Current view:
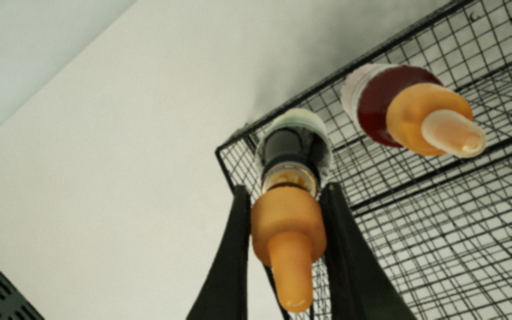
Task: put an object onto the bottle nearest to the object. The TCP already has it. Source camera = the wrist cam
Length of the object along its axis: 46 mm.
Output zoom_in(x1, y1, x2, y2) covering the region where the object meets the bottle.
zoom_in(200, 120, 400, 320)
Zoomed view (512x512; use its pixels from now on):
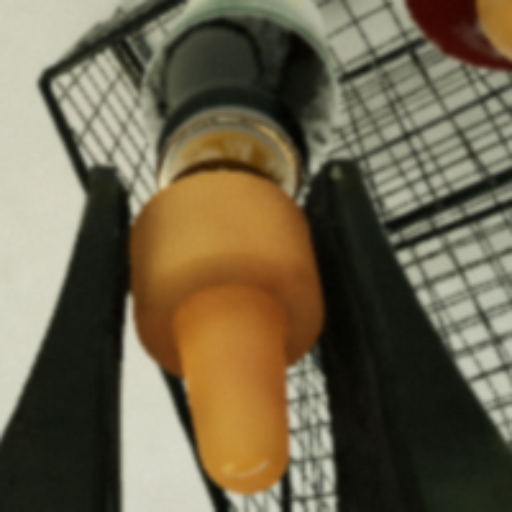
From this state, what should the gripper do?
Tilt the object's tail end 9° left and 10° towards the camera, pivoting on its leading end. Then guide it straight on.
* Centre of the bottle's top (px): (223, 220)
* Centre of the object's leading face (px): (218, 243)
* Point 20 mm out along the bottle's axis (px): (216, 276)
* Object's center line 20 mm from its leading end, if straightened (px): (209, 308)
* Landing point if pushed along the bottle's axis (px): (222, 218)
